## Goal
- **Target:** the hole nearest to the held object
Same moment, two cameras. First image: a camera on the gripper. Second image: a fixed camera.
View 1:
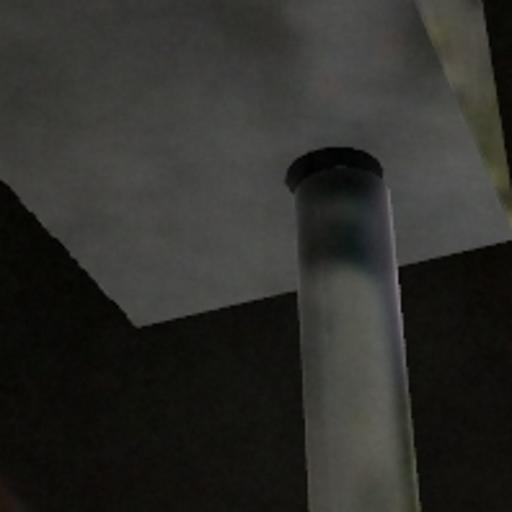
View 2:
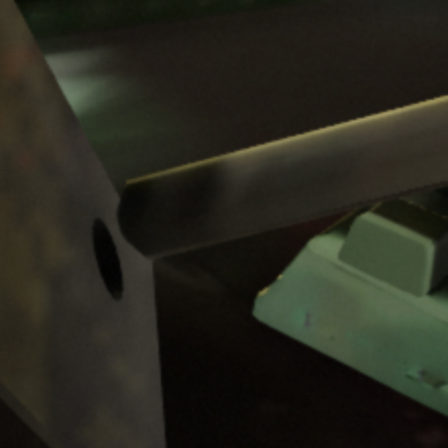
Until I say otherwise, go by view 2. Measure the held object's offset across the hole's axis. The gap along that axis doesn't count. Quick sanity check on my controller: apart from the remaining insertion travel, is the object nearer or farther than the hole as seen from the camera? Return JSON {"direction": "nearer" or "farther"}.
{"direction": "nearer"}

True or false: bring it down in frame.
True

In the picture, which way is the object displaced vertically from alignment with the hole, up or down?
Up
